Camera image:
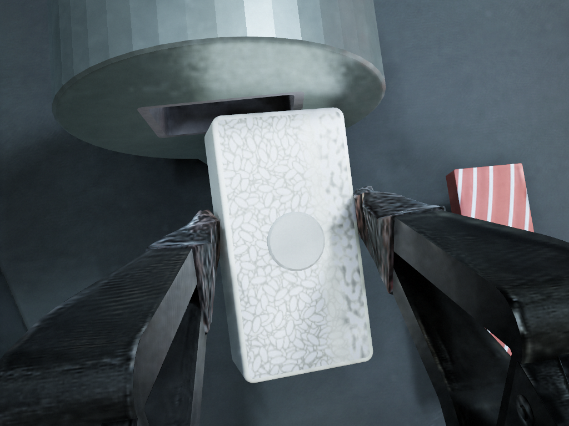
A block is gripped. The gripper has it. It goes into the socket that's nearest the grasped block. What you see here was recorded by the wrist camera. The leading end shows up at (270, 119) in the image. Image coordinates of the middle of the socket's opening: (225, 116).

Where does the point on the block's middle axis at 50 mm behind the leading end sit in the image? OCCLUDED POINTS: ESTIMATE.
(292, 290)

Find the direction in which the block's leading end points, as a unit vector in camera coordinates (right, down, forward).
[-0.13, -0.99, 0.01]

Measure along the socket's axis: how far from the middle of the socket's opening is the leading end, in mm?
2.2 mm

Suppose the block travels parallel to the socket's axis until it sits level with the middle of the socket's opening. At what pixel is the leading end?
(269, 111)

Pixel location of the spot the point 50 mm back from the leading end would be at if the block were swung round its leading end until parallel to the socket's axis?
(289, 292)

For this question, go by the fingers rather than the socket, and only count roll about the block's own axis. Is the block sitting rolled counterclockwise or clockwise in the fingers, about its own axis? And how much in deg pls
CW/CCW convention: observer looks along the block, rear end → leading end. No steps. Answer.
Clockwise, 12°

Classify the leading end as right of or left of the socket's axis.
Right

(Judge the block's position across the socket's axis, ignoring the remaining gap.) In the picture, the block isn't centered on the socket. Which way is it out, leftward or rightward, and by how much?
Rightward, 12.8 mm

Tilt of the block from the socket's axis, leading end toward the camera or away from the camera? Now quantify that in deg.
Toward, 8°

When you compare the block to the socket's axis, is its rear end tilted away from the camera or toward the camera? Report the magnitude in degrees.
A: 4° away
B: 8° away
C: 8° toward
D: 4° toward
B

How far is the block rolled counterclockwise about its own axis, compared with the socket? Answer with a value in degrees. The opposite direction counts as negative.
-13

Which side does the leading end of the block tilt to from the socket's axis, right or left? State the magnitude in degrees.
Left, 1°

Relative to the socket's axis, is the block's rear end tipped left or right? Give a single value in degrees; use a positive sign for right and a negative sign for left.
1

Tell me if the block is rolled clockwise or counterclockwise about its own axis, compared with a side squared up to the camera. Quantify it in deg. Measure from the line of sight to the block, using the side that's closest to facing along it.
Clockwise, 14°

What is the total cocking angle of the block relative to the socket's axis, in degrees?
8°
